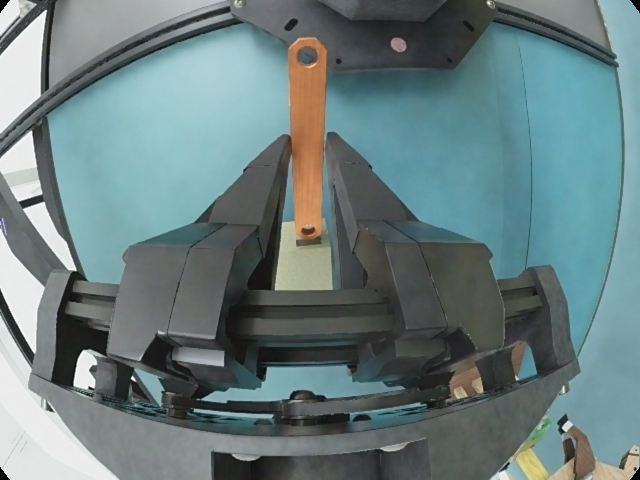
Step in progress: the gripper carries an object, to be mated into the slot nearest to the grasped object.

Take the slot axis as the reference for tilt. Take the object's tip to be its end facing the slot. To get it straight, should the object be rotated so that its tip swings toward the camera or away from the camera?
Toward the camera
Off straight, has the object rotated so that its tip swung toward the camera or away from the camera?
Away from the camera
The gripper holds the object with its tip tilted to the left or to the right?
The tip is tilted to the left.
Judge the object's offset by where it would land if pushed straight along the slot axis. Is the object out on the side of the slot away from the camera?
Yes
